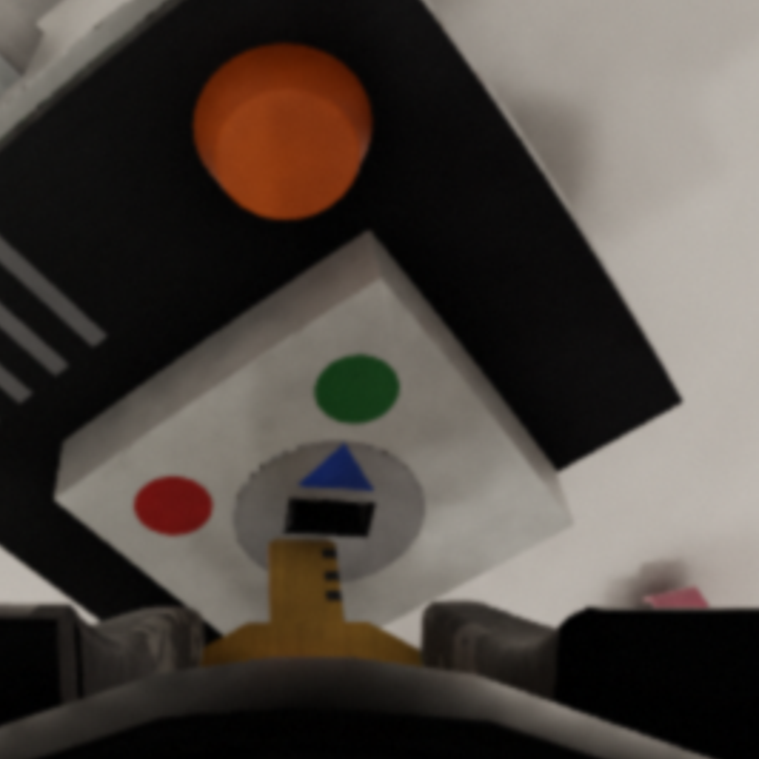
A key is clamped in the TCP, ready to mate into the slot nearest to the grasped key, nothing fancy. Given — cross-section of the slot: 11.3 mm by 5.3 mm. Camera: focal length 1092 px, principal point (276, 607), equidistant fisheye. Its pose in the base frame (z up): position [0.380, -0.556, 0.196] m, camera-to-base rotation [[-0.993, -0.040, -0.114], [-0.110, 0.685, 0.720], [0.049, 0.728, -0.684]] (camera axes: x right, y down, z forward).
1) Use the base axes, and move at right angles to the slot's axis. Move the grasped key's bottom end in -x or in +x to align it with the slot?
-x
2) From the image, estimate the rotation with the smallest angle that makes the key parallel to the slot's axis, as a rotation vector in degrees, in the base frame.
[-12, -3, 0]
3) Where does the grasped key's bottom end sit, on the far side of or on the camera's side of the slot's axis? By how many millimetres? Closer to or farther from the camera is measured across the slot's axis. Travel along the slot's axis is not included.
0.7 mm to the camera's side
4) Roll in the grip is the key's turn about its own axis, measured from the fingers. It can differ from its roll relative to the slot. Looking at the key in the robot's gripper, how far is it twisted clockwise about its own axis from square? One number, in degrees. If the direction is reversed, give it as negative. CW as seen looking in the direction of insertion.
+1
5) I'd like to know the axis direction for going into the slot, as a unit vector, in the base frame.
[0.00, 0.00, -1.00]
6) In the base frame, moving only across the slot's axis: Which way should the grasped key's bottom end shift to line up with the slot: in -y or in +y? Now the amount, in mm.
0.3 mm -y
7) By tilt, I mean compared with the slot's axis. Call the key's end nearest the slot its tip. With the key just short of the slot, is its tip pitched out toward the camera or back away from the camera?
Back away from the camera
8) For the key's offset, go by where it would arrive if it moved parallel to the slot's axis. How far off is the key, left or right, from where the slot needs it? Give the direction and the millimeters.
4.7 mm left
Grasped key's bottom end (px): (301, 543)
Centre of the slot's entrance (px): (329, 517)
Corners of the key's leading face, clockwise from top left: (270, 534), (331, 534), (330, 551), (271, 552)
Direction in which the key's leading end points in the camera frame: [-0.02, -0.56, 0.83]
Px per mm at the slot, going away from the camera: 4.8
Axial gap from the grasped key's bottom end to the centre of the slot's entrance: 5.7 mm
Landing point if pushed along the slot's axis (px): (298, 518)
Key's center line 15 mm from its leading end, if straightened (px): (307, 616)
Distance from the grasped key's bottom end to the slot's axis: 4.8 mm
